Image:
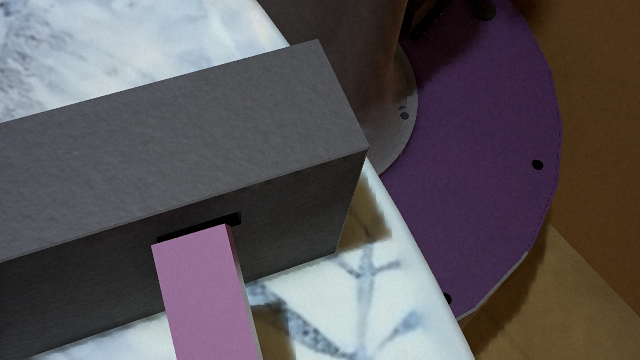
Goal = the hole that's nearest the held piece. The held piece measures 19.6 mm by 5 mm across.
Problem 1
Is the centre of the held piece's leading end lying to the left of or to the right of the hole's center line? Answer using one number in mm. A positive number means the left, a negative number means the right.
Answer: 2.7
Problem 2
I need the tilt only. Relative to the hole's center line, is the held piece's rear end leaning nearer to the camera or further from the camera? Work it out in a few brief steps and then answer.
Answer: If it were straight, the held piece would be seen about 67° from end-on
It's seen about 80° from end-on
Its rear end leans 80 - 67 = 13° further from the camera, so its leading end points nearer to the camera
Answer: Further
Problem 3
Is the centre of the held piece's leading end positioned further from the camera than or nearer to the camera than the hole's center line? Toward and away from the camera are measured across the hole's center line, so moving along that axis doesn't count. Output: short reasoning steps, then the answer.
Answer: Leading end at [190, 235], hole at [200, 230]
Gap along the axis ≈ 6.6 mm
Pushed straight in, it lands at [182, 213]
Its miss has a component of 22.2 px nearer to the camera
Scale that way ≈ 1.52 px/mm
Offset = 22.2 / 1.52 = 14.6 mm
Answer: Nearer
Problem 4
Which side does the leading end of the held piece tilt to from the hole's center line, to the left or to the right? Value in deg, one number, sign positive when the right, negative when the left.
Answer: 6
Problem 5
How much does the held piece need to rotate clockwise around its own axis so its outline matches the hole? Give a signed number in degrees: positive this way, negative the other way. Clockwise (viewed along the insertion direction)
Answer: 20
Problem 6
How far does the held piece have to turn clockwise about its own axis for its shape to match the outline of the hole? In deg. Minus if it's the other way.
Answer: 20
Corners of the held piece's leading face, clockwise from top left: [150, 245], [224, 223], [230, 225], [157, 247]
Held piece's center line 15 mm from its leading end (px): [204, 293]
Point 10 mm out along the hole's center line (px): [212, 262]
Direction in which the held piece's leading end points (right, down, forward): [-0.26, -0.94, 0.20]
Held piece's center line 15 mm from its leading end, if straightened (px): [209, 288]
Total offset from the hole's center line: 14.8 mm
